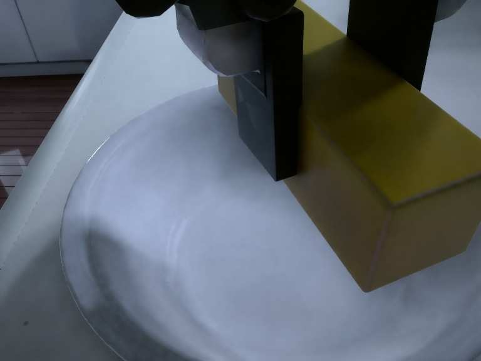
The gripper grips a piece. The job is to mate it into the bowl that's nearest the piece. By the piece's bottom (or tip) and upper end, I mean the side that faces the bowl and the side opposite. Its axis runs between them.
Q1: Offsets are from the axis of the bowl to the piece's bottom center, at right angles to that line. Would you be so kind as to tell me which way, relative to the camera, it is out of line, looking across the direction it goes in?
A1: Toward the camera
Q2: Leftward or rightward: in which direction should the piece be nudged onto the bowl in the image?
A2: Leftward
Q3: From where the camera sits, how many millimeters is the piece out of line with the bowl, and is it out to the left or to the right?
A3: 9 mm, to the right
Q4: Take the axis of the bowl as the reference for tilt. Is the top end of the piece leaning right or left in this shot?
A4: Right.
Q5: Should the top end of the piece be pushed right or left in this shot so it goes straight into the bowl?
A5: Left.
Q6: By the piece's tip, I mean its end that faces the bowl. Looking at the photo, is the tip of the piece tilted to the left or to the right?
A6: To the left.
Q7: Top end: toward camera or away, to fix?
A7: away
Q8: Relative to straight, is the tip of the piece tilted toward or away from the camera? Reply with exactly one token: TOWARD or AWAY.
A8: AWAY
